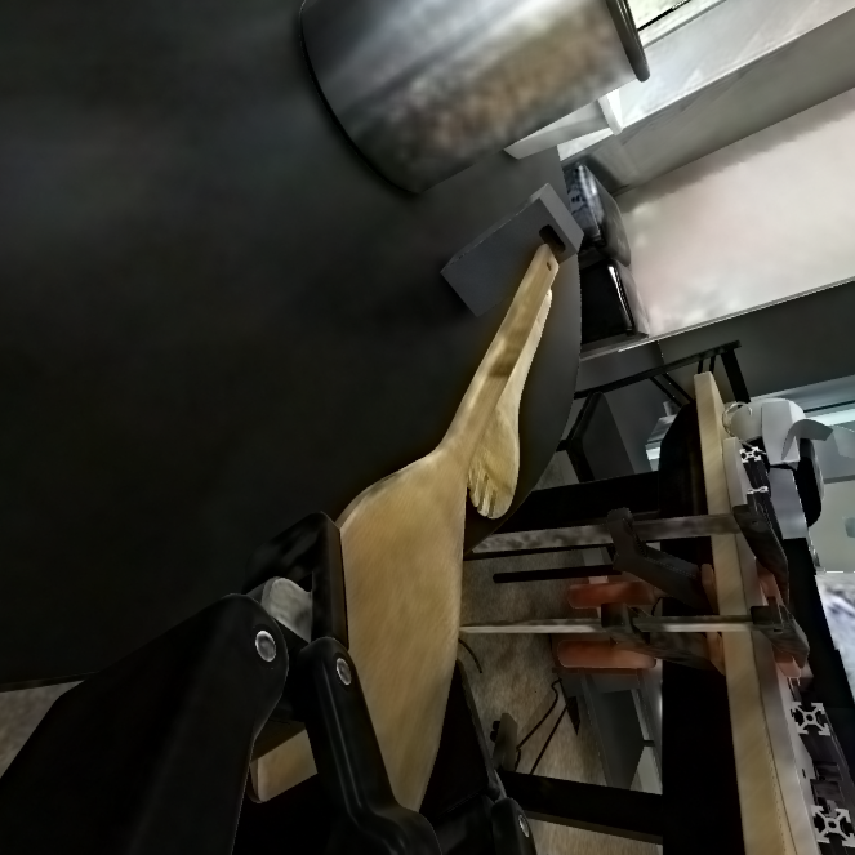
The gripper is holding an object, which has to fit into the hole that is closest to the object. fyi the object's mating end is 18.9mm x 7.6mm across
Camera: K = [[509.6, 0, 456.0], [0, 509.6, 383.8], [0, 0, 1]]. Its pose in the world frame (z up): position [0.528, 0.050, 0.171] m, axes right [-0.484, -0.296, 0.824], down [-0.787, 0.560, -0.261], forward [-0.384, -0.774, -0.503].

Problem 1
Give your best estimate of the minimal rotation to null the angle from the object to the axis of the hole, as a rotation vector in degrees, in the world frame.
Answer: [0, 0, 0]
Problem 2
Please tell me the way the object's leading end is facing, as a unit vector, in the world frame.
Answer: [0.00, -1.00, 0.01]
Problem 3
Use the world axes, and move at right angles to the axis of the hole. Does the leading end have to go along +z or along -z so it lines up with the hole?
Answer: +z
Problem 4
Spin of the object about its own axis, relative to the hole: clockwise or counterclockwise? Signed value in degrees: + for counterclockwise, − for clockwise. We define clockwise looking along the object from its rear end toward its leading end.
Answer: -8.7
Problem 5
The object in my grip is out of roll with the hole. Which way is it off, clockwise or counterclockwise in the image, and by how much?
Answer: Clockwise, by 8.7°.
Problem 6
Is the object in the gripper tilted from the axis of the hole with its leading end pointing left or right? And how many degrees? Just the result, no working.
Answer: Right, 0.4°
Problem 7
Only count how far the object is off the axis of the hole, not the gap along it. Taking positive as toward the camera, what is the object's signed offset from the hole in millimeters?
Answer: -10.4 mm
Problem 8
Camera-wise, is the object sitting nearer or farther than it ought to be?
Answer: farther
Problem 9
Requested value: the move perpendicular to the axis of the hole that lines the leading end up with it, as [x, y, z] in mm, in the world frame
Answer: [8.8, 0.0, 6.0]
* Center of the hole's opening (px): (552, 240)
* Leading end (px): (549, 256)
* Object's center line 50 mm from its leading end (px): (534, 288)
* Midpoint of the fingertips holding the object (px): (365, 601)
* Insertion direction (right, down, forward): [0.30, -0.56, 0.77]
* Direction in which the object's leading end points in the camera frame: [0.30, -0.56, 0.77]
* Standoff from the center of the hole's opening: 1.1 mm
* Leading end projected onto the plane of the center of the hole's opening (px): (549, 256)
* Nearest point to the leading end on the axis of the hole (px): (552, 240)
